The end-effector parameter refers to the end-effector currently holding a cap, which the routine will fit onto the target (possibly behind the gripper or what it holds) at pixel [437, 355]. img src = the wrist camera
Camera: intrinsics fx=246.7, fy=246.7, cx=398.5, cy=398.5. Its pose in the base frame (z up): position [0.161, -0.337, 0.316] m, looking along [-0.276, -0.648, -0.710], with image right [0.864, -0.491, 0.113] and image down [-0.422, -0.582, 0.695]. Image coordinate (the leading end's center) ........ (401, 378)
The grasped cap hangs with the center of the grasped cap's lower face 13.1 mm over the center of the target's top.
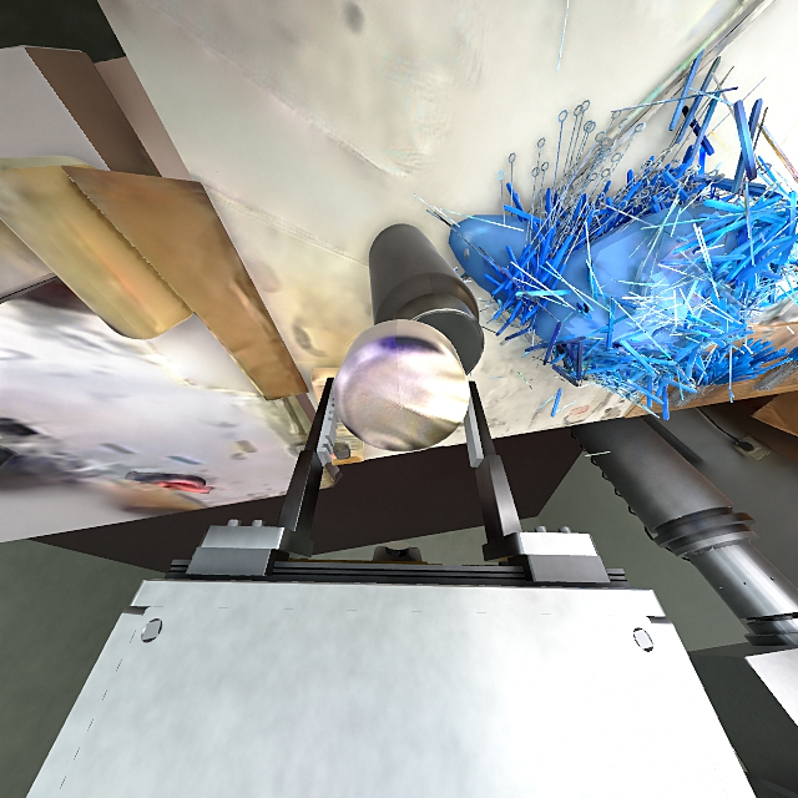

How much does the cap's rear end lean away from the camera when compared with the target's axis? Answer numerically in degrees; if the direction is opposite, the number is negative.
-12

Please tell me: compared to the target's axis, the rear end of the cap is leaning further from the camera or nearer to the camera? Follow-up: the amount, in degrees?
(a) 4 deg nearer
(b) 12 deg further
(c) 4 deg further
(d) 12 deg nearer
d

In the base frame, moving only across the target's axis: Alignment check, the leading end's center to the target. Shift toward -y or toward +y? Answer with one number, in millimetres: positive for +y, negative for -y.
-6.9

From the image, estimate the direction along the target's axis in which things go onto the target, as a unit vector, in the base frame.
[0.00, 0.00, -1.00]

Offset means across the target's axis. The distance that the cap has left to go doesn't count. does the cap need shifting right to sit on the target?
yes

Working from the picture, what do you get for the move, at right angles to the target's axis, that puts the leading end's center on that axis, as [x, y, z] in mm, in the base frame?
[23.1, -6.9, 0.0]

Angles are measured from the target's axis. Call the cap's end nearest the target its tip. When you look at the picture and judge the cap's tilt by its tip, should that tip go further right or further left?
The tip should go further left.

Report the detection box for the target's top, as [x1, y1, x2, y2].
[389, 308, 485, 390]

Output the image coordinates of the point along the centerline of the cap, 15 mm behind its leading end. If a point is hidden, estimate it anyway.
(401, 392)

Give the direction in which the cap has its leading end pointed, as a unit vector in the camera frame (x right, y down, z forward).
[0.03, -0.57, 0.82]

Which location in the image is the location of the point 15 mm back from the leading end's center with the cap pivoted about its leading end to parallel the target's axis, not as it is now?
(405, 395)

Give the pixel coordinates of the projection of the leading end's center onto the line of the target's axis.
(442, 368)

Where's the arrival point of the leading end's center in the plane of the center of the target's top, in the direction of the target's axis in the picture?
(399, 364)
